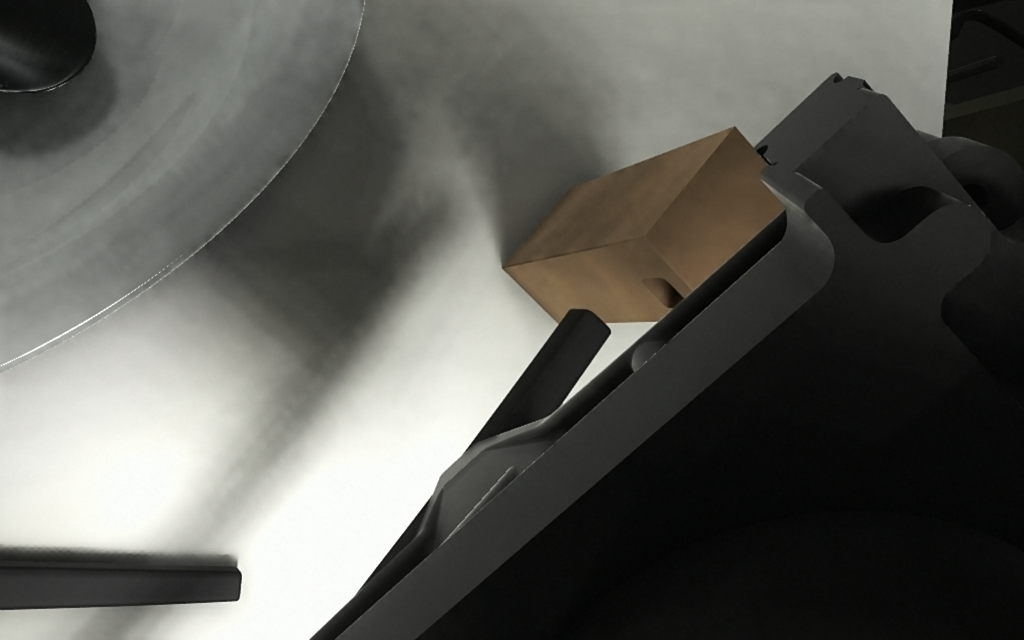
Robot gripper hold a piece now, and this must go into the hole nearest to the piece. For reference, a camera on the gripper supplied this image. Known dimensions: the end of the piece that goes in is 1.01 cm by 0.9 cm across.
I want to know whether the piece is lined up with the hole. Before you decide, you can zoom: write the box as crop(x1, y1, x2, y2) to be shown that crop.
crop(460, 210, 730, 480)
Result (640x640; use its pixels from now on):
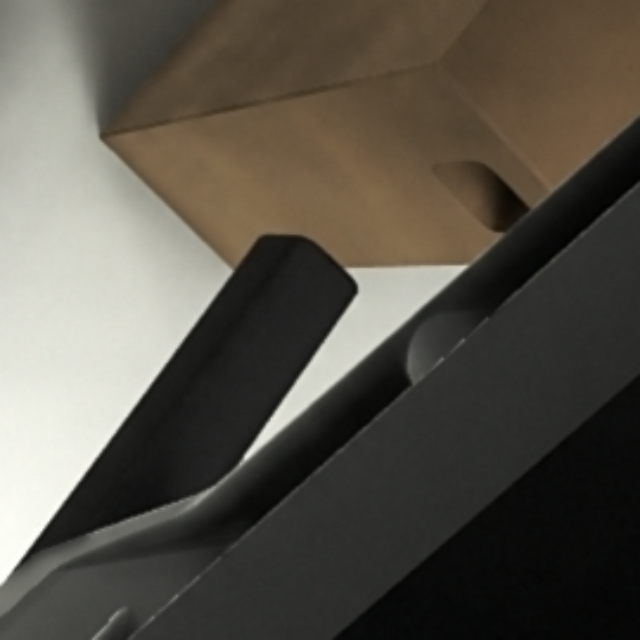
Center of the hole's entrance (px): (487, 197)
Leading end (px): (312, 258)
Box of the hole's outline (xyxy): [424, 158, 552, 234]
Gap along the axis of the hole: 15.6 mm
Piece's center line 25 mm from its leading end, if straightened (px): (153, 453)
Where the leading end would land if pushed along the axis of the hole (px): (407, 142)
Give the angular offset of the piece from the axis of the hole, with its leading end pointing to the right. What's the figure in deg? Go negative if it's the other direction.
-3
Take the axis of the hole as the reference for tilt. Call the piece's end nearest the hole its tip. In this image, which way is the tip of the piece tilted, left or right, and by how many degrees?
Left, 3 degrees
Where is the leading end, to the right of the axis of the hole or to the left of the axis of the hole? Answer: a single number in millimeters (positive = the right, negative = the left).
-9.5
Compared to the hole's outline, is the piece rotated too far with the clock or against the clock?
with
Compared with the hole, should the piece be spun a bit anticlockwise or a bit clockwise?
anticlockwise
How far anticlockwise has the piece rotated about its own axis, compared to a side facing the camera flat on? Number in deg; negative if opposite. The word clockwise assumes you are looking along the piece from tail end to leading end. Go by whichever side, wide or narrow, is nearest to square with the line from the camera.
-26
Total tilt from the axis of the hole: 3°
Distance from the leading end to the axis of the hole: 9.6 mm
